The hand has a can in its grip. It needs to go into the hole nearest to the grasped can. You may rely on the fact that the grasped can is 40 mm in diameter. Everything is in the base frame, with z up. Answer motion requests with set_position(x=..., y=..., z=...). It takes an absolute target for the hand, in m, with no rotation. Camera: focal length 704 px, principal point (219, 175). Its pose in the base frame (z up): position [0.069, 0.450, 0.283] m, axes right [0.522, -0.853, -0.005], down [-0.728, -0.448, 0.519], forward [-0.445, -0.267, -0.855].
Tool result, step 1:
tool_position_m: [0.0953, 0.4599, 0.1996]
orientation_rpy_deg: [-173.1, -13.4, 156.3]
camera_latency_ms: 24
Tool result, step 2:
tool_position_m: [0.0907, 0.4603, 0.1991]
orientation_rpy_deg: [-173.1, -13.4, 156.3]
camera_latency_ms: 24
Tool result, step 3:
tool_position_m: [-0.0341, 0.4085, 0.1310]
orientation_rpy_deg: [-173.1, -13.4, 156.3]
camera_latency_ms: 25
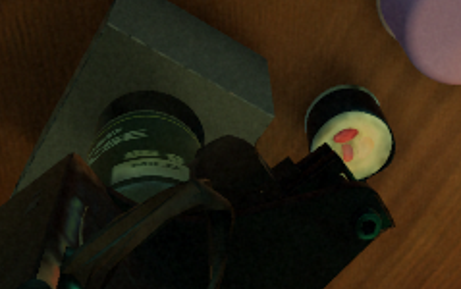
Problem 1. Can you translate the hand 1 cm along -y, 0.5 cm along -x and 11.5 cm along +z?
set_position(x=-0.0391, y=0.3985, z=0.2460)
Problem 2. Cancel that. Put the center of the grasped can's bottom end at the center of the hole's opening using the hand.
set_position(x=-0.0363, y=0.4082, z=0.1084)
